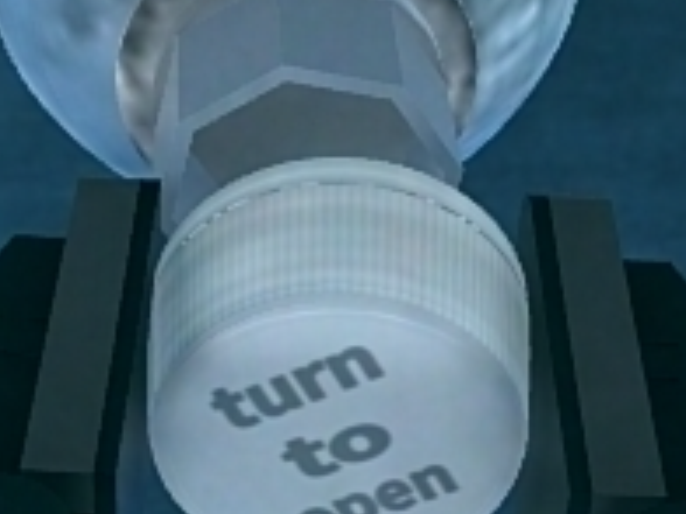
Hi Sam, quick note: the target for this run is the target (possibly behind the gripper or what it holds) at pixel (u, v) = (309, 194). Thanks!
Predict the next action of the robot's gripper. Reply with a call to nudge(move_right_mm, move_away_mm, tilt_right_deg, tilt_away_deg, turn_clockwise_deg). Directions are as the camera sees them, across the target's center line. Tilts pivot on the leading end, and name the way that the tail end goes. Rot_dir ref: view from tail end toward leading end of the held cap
nudge(-1.4, -8.5, 4, 0, 0)
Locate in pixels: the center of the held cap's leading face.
(338, 309)
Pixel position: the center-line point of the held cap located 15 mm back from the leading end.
(337, 431)
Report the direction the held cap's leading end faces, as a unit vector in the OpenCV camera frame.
[0.04, -0.60, 0.80]
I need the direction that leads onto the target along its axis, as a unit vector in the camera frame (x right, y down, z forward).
[-0.03, -0.59, 0.80]
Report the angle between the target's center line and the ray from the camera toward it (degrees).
35°
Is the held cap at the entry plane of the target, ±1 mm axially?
No
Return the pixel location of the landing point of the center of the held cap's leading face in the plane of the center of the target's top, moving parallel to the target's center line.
(334, 274)
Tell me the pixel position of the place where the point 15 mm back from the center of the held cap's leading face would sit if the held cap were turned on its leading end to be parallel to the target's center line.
(351, 429)
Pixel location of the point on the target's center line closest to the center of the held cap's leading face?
(312, 228)
